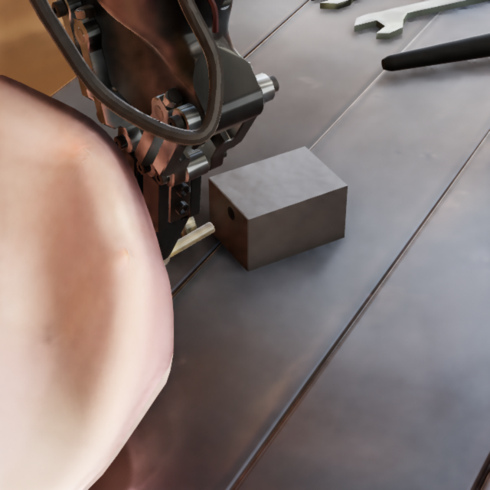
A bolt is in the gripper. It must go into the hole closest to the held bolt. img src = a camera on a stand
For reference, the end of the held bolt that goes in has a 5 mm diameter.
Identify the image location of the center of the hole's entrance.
(231,213)
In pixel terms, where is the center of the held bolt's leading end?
(212,226)
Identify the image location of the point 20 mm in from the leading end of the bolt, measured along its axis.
(174,248)
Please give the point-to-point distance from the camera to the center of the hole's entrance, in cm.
53.4 cm
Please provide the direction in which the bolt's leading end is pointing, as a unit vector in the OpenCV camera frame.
[0.80, -0.47, 0.38]
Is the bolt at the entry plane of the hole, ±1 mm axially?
No
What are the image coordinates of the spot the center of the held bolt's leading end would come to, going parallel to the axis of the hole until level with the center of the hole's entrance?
(237,217)
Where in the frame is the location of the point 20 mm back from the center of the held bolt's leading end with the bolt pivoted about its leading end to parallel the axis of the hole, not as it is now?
(170,240)
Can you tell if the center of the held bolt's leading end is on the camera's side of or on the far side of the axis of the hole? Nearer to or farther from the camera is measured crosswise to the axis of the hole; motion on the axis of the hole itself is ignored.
Camera's side
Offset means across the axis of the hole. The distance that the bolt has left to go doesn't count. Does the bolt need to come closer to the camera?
No.
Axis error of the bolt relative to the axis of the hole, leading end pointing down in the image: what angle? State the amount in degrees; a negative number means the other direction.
-10.5
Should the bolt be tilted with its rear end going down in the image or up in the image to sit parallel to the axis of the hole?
Up
